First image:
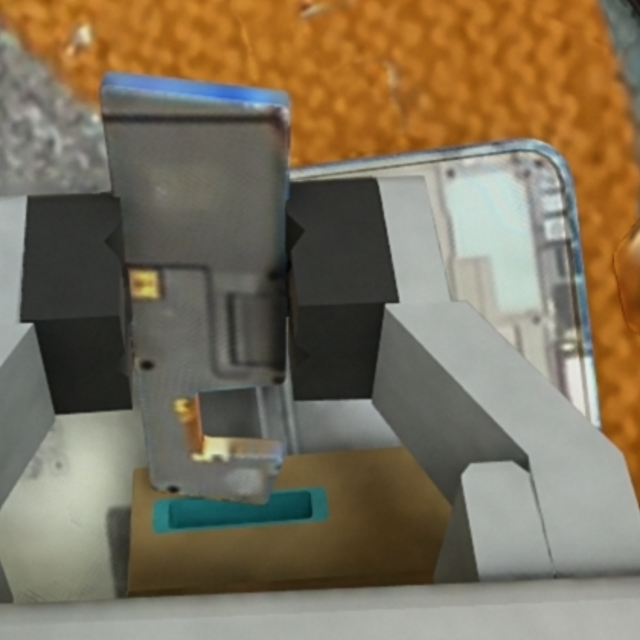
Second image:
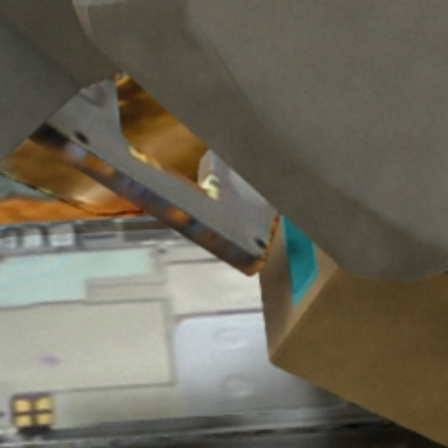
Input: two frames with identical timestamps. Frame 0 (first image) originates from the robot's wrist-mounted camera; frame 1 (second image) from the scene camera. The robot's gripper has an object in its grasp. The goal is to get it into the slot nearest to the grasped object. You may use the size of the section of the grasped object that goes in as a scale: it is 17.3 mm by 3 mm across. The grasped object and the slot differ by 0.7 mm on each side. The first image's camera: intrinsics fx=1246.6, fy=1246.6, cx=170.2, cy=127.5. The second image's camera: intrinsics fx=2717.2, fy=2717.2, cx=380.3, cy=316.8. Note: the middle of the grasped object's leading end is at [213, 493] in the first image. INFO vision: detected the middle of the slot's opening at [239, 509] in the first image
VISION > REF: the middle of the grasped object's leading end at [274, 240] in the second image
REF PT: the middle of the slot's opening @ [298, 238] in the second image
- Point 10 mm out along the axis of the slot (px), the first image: [231, 458]
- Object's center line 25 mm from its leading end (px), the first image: [209, 367]
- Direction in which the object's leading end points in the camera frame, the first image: [0.04, 0.77, 0.63]
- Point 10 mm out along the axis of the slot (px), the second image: [224, 201]
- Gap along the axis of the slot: 3.4 mm
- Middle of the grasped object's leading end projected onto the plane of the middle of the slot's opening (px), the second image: [300, 252]
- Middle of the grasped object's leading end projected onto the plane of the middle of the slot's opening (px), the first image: [216, 511]

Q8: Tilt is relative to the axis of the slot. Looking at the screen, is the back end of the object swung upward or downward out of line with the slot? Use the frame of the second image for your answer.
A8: upward

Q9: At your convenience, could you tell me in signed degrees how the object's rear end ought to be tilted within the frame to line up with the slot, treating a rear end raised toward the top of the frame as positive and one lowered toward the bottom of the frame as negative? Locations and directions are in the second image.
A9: -7°

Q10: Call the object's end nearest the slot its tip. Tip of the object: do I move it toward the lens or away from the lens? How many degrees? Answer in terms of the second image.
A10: Away from the lens, 3°

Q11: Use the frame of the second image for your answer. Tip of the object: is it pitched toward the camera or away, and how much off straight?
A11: Toward, 3°

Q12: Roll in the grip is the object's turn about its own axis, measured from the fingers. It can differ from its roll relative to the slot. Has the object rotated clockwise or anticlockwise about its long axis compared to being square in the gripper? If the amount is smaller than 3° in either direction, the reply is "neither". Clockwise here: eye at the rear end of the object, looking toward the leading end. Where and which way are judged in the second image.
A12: Clockwise

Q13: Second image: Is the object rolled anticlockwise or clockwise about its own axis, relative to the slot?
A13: Clockwise

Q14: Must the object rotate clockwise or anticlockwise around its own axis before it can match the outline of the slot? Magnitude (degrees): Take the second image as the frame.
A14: 5° anticlockwise

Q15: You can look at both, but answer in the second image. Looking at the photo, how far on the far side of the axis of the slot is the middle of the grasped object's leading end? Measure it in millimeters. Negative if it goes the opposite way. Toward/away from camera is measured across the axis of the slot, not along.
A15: -2.6

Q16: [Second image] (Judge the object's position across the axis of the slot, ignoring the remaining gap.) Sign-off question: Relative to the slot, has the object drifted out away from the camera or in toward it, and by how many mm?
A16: In toward the camera, 2.6 mm
